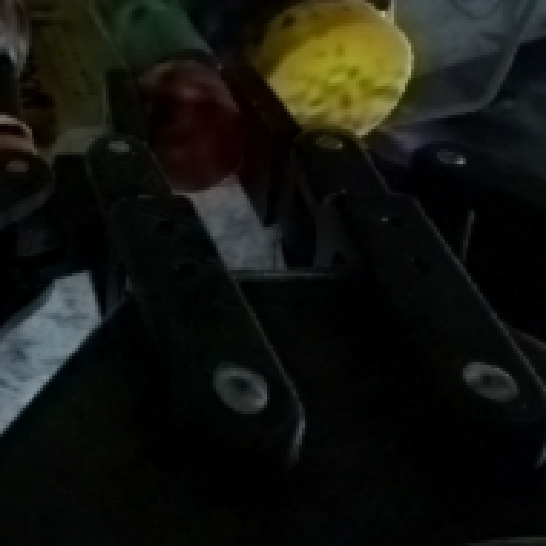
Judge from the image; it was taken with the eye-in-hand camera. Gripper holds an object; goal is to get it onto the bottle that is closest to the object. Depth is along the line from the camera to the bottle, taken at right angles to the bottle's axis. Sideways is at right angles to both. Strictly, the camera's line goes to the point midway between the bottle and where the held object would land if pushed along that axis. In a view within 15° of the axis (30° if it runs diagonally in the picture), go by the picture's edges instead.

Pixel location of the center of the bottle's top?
(182, 83)
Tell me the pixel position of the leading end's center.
(177, 105)
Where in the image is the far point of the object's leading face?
(198, 143)
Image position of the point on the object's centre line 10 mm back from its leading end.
(184, 128)
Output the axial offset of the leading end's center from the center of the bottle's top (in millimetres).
8.9
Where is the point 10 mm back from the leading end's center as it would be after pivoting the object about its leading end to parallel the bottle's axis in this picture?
(193, 132)
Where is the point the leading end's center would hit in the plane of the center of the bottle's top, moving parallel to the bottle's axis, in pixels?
(163, 84)
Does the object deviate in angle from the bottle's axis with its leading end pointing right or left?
right
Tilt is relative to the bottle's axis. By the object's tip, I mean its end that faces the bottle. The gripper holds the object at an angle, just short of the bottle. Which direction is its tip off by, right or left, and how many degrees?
Right, 6.1 degrees
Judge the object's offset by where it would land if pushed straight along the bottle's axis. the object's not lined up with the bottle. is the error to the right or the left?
to the left
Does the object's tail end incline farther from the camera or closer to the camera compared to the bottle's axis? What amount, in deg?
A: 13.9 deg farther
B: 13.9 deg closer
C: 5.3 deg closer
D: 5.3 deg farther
B
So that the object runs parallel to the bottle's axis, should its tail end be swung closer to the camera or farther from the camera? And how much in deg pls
13.9 deg farther
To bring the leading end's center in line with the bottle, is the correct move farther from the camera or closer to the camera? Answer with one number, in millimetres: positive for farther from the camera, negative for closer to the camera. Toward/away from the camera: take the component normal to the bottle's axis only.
3.1
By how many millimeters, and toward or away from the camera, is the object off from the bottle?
3.1 mm toward the camera.
